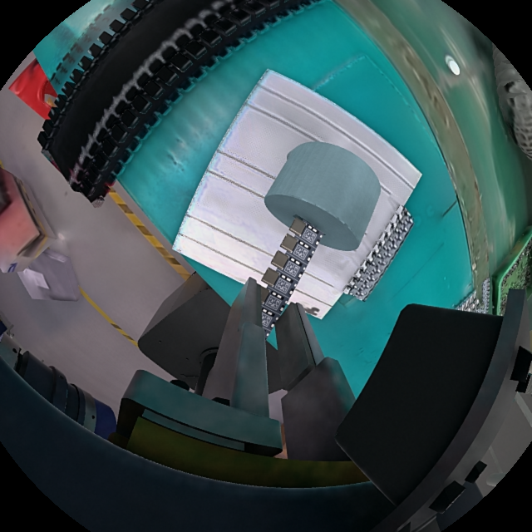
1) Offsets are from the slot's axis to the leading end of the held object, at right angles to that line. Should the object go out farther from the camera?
Yes

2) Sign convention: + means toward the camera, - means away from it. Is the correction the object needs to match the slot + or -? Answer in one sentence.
The correction is -.

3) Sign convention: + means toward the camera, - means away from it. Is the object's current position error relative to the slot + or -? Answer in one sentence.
The error is +.
